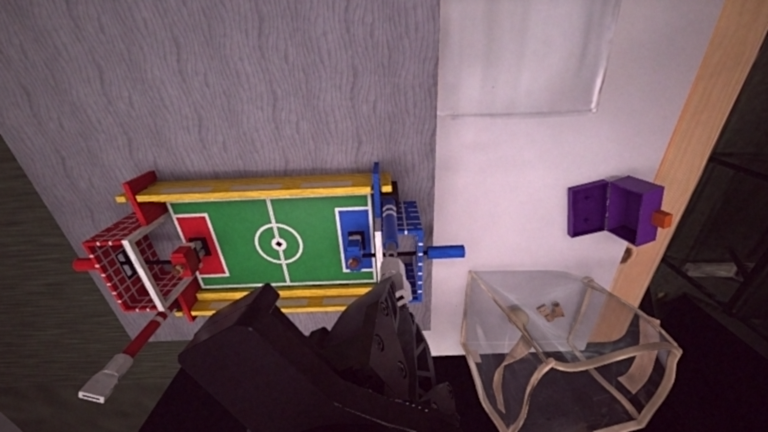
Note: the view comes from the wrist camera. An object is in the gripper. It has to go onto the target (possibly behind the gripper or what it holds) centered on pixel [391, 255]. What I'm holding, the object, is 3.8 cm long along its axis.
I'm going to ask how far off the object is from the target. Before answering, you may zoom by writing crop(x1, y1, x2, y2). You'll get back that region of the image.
crop(340, 210, 440, 310)
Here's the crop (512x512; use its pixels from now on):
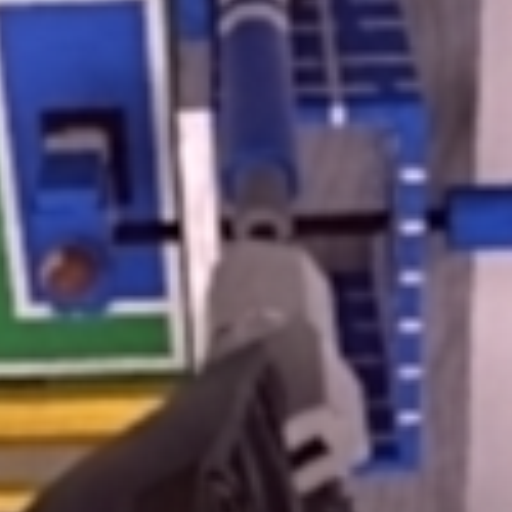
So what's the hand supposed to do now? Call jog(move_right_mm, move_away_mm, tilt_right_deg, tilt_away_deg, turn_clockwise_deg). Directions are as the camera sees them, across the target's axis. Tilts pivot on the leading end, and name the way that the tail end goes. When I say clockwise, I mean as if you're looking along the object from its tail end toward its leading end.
jog(0.0, 2.2, 0, 7, 0)
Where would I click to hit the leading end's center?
[265, 294]
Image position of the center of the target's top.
[262, 233]
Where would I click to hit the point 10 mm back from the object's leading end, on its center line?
[267, 334]
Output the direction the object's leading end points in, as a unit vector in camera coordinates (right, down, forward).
[0.00, -0.36, 0.93]
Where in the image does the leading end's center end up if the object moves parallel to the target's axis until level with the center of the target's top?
[262, 221]
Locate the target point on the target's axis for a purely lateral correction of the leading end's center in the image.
[265, 307]
